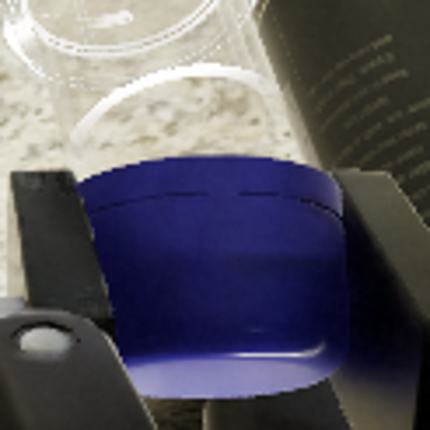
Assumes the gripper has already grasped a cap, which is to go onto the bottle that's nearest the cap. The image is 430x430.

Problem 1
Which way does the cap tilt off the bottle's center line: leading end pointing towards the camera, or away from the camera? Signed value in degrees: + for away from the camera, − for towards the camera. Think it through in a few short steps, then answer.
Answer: If it were straight, the cap would be seen about 57° from end-on
It's seen about 73° from end-on
Its back end leans 73 - 57 = 16° away from the camera, so its leading end points towards the camera
So: -16
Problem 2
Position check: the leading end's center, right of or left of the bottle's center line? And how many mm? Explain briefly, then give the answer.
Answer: Leading end at [199, 197], bottle at [175, 137]
Gap along the axis ≈ 8.5 mm
Pushed straight on, it lands at [179, 136]
Its miss has a component of 3.8 px right
Scale that way ≈ 8.94 px/mm
Offset = 3.8 / 8.94 = 0.4 mm
So: right, 0.4 mm
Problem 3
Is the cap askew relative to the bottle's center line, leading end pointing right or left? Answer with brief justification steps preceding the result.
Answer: Leading end at [199, 197]
10 mm back along its center line: [204, 286]
If it were straight, that would be at [223, 274]
The difference has a component of 22.1 px left
At about 9.52 px/mm, that's 22.1 / 9.52 = 2.3 mm
Its back end leans asin(2.3 / 10) = 13° that way, so its leading end points right
So: right
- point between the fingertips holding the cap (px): [187, 246]
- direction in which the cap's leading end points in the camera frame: [0.01, -0.93, 0.37]
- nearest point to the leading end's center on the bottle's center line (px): [195, 198]
